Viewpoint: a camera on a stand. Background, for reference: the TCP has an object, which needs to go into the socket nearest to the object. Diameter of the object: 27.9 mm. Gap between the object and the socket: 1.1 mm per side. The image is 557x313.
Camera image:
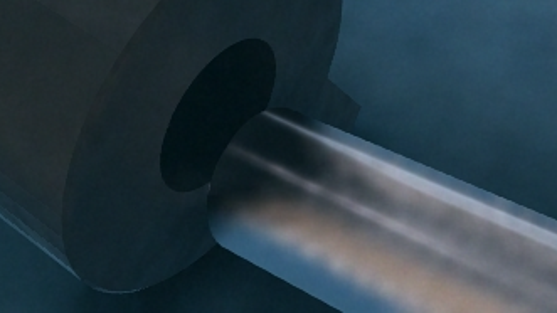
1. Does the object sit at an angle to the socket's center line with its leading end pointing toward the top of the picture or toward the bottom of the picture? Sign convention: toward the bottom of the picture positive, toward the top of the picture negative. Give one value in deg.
6
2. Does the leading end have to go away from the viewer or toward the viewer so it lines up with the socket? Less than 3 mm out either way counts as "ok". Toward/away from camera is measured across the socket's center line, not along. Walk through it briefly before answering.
Leading end at (259, 178), socket at (220, 116)
Gap along the axis ≈ 5.7 mm
Pushed straight in, it lands at (235, 163)
Its miss has a component of 37.9 px away from the viewer
Scale that way ≈ 2.45 px/mm
Offset = 37.9 / 2.45 = 15.5 mm
Final answer: toward
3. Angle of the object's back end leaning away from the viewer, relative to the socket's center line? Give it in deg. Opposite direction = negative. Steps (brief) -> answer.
If it were straight, the object would be seen about 67° from end-on
It's seen about 55° from end-on
Its back end leans 67 - 55 = 12° toward the viewer, so its leading end points away from the viewer
Final answer: -12
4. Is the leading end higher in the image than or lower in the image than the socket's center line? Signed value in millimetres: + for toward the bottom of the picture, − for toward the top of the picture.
5.6
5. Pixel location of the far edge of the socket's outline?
(251, 137)
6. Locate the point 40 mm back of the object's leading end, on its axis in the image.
(443, 267)
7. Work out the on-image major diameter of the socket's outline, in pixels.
175 px
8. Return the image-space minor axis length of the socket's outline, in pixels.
79 px
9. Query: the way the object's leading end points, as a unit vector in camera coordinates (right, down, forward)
[-0.76, -0.30, 0.58]
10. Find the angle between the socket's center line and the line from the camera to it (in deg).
63°
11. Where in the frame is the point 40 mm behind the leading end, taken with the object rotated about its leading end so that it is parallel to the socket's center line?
(443, 298)
